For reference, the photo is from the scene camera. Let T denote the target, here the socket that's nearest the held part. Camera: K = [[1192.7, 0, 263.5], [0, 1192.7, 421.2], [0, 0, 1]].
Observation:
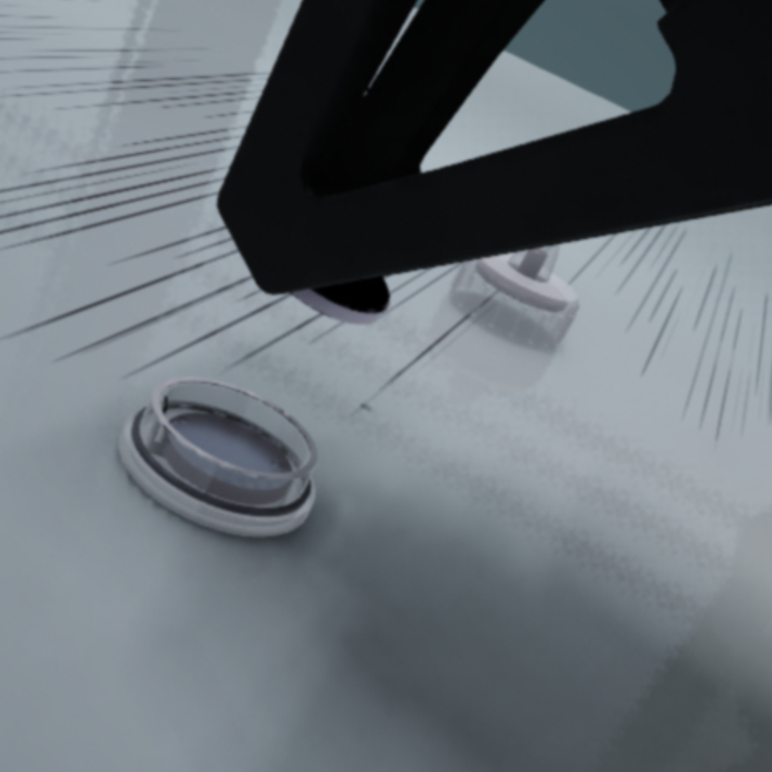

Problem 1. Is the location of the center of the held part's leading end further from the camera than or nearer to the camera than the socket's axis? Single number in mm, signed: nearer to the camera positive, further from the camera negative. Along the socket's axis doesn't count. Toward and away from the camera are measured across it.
0.5
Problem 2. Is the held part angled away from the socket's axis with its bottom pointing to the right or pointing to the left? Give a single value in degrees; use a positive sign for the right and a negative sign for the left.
-9
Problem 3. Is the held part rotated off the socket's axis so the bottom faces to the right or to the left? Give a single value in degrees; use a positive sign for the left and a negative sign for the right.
9
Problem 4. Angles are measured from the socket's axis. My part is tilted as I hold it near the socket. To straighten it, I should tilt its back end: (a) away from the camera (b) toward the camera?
a
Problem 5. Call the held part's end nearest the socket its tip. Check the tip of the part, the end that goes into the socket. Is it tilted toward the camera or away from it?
Away from it
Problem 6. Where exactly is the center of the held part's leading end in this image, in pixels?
(315, 279)
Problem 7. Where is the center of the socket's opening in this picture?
(236, 425)
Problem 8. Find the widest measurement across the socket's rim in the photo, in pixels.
156 px
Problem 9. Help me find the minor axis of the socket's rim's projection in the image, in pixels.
68 px
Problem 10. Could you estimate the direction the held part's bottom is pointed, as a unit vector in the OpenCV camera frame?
[-0.50, 0.70, 0.51]
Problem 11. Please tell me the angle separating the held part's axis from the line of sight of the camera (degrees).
66°
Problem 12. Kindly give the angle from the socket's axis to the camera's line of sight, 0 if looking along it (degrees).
64°
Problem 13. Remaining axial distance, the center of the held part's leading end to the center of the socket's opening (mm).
24.9 mm
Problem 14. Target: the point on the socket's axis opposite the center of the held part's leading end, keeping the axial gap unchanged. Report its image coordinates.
(303, 272)
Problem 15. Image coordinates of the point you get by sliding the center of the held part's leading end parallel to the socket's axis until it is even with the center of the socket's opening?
(247, 432)
